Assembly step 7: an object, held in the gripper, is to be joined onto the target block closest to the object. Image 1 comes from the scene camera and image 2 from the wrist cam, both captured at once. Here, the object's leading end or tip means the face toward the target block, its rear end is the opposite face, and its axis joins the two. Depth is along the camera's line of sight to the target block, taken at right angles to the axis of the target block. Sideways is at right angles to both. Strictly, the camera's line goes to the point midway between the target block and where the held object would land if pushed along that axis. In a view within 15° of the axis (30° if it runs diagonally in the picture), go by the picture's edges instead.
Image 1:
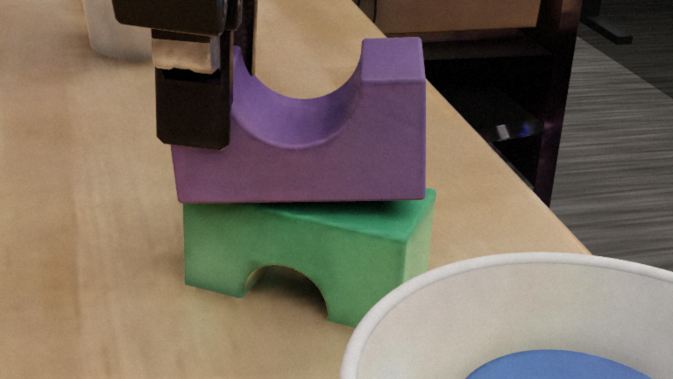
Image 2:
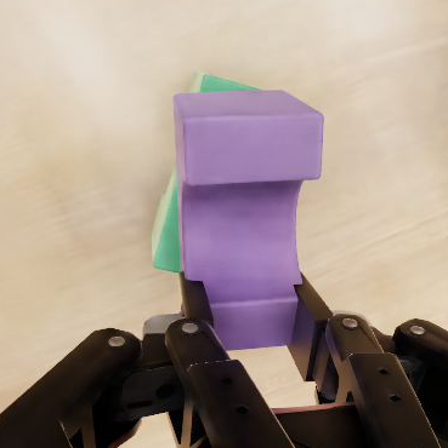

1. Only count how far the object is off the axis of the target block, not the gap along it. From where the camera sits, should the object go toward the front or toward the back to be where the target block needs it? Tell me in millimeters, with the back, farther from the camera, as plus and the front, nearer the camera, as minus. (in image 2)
-2.1 mm
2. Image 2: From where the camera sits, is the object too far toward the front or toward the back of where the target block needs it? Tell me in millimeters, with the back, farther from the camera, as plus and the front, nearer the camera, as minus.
+2.1 mm
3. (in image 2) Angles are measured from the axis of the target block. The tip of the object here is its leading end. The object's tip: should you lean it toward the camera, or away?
away
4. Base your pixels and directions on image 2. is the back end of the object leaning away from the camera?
yes
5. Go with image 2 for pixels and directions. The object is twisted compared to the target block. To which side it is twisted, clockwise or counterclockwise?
Counterclockwise
